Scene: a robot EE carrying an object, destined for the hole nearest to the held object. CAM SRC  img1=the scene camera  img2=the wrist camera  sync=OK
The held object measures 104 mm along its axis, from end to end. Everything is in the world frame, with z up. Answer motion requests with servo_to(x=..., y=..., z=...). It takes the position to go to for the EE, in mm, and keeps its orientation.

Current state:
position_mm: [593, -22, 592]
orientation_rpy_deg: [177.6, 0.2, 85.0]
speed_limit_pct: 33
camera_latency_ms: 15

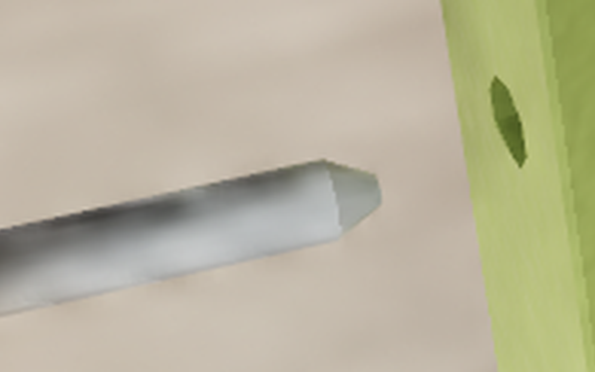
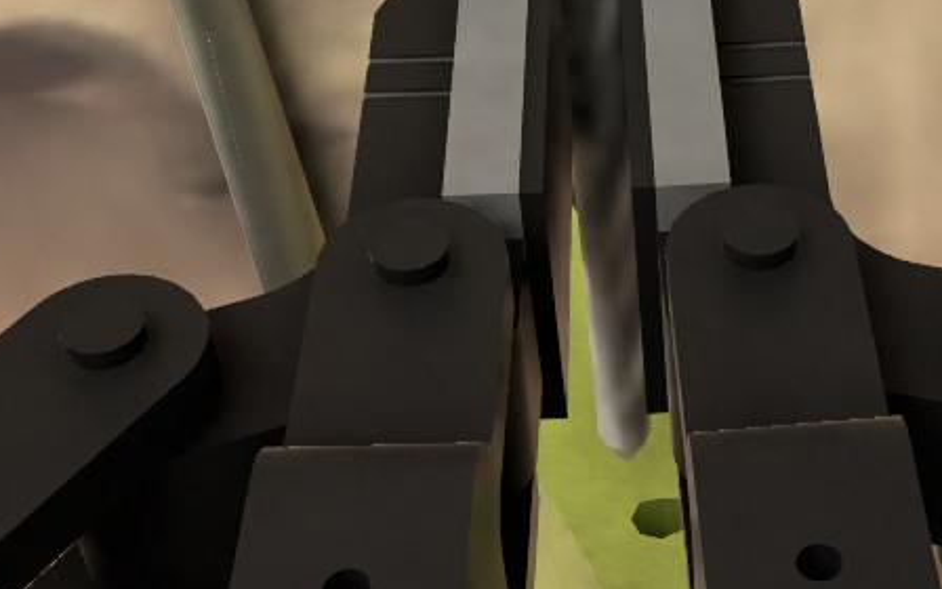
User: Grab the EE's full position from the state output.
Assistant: [593, -22, 592]

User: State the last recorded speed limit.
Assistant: 33%

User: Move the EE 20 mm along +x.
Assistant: servo_to(x=613, y=-22, z=592)
